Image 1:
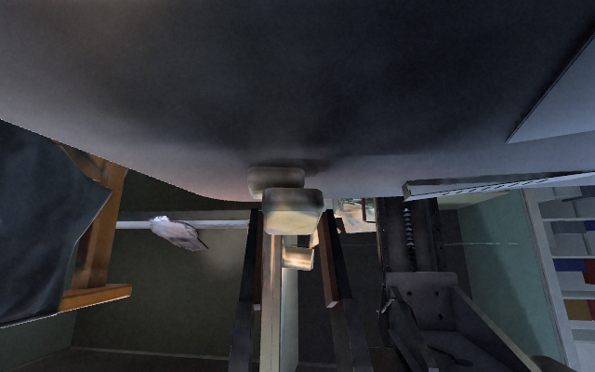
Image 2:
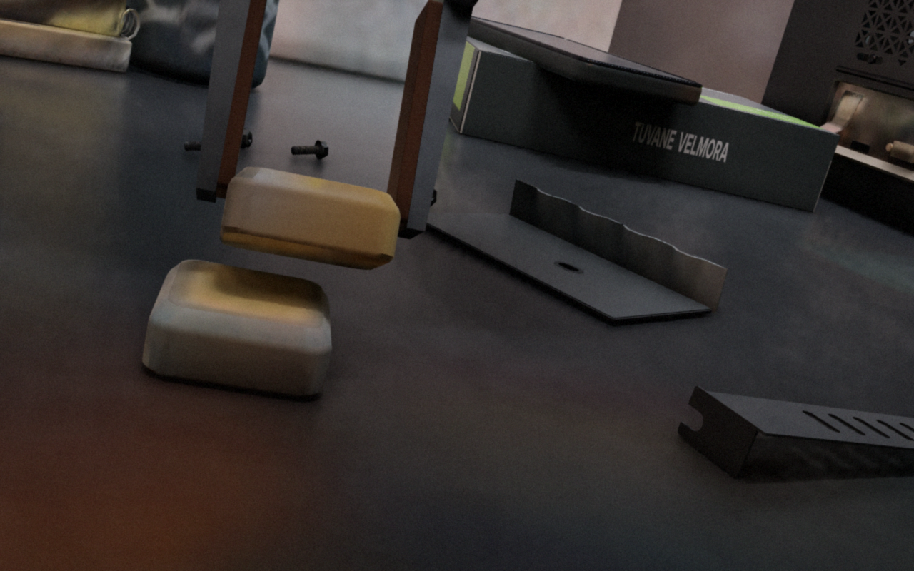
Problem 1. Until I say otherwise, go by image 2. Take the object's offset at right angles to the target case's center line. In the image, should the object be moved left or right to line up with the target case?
Left

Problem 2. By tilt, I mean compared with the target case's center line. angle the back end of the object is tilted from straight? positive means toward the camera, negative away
-22°

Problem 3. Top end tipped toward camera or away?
away

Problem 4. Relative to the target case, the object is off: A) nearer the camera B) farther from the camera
B
